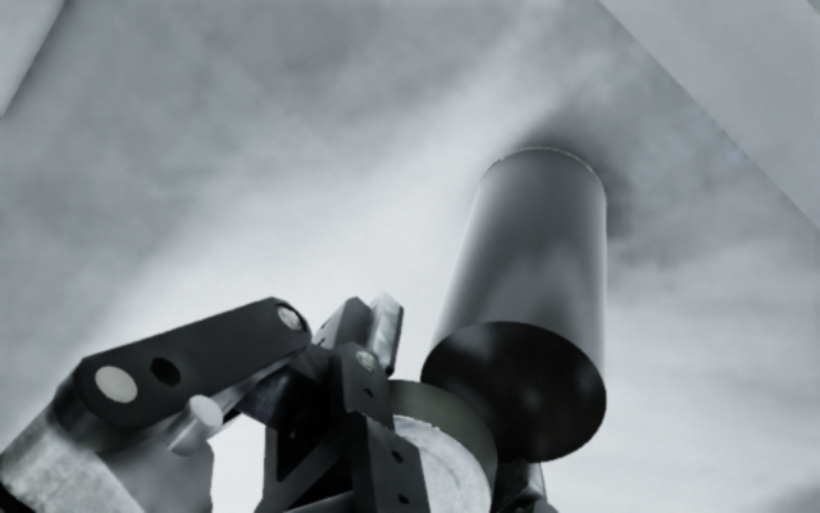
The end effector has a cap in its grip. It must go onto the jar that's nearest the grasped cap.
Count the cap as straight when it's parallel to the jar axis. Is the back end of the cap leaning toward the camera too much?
Yes
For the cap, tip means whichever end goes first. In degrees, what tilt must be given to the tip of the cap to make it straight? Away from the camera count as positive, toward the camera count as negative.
-3°
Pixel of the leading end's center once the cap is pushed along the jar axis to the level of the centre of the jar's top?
(412, 440)
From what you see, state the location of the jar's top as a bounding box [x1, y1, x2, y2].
[420, 322, 605, 463]
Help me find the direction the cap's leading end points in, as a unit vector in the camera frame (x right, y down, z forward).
[0.20, -0.48, 0.85]
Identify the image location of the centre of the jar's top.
(510, 397)
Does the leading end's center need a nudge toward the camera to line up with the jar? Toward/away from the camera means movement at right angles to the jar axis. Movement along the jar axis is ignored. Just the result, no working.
Yes
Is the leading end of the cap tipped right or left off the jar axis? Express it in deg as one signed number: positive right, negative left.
0
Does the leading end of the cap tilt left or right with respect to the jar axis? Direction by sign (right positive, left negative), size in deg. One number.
0
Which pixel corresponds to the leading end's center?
(409, 450)
